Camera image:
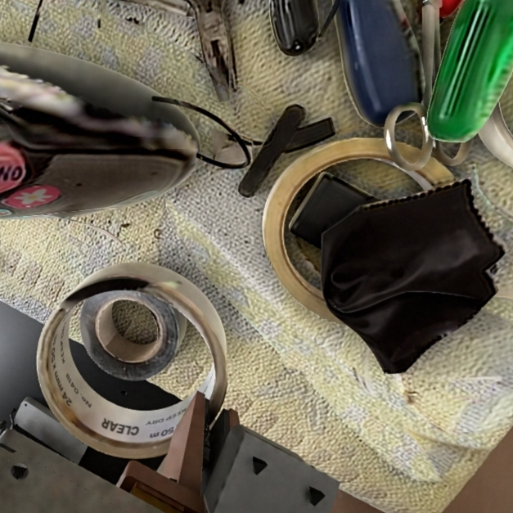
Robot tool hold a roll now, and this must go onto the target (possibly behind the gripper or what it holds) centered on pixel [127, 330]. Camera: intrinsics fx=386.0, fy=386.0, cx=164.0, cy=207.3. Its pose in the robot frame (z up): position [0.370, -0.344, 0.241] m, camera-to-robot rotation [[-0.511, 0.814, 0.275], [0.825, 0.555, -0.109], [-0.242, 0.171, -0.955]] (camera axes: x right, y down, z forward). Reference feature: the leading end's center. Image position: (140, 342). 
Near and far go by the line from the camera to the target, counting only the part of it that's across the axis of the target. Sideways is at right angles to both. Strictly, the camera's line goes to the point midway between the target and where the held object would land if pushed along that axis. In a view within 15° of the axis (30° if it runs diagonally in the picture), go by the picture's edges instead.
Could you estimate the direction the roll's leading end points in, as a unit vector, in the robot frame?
[0.09, -0.09, -0.99]
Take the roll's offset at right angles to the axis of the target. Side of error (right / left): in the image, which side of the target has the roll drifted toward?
Right
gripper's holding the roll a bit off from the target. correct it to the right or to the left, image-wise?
to the left
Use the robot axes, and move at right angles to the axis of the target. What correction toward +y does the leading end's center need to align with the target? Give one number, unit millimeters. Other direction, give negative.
-10
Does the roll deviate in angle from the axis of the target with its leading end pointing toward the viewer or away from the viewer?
Away
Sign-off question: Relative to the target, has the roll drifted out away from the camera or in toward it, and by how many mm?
In toward the camera, 19 mm
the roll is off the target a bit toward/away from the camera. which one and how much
toward, 19 mm
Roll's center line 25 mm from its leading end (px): (131, 367)
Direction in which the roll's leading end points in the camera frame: [0.12, -0.14, 0.98]
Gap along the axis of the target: 31 mm
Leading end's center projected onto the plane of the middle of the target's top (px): (155, 317)
